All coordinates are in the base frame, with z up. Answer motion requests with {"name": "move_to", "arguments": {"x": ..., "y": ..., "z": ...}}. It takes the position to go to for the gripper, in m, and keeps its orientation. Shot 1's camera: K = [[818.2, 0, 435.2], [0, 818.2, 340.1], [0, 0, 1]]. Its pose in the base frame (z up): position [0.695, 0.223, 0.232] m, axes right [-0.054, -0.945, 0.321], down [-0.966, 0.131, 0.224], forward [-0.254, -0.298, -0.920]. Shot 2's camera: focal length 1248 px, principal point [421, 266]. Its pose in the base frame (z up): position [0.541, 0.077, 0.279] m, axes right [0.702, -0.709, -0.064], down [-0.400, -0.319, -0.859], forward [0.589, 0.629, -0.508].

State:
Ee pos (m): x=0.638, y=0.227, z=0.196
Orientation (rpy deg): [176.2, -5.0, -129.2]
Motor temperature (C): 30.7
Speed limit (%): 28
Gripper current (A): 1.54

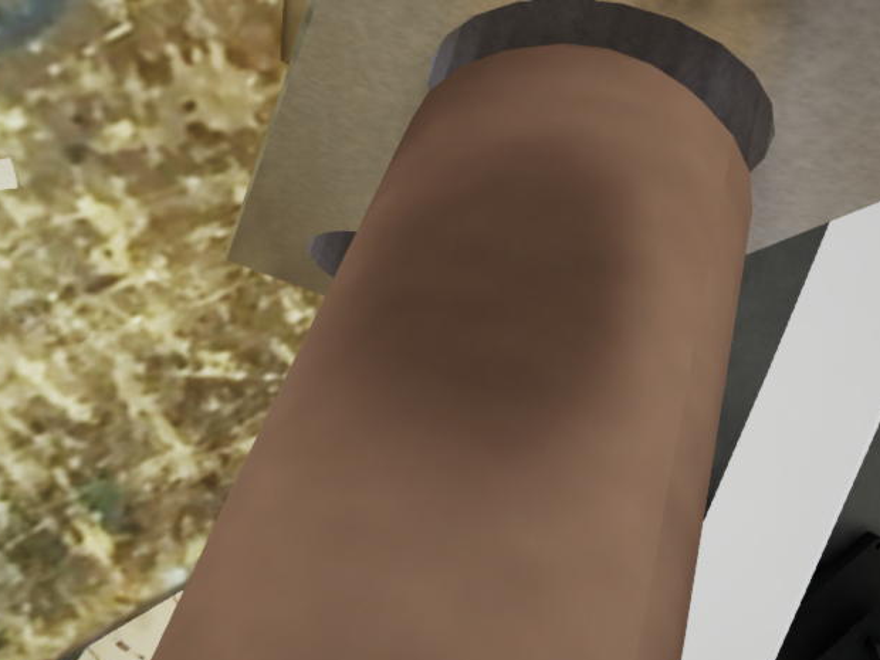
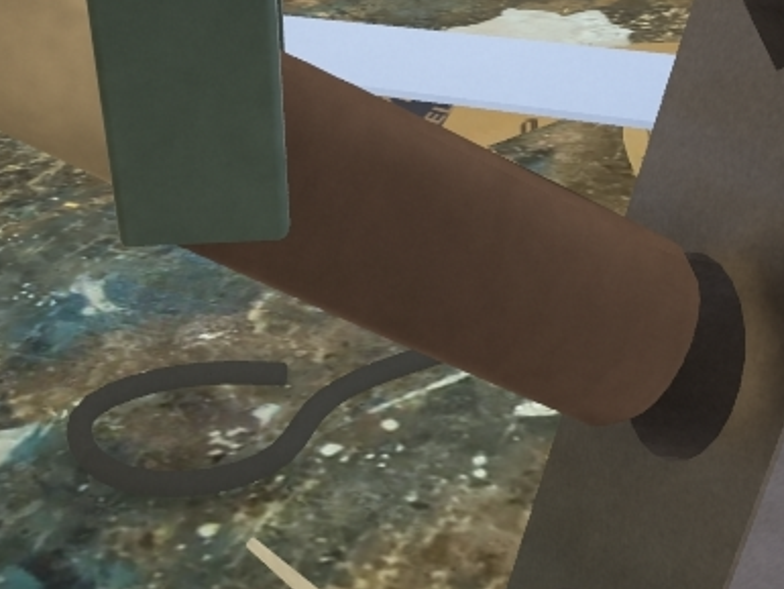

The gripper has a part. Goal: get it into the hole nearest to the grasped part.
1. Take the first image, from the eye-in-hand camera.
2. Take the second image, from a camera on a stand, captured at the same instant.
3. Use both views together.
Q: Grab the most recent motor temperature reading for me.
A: 30.7 C
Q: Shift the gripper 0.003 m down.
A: {"name": "move_to", "arguments": {"x": 0.638, "y": 0.227, "z": 0.193}}
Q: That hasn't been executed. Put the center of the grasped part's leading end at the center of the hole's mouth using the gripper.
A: {"name": "move_to", "arguments": {"x": 0.643, "y": 0.223, "z": 0.192}}
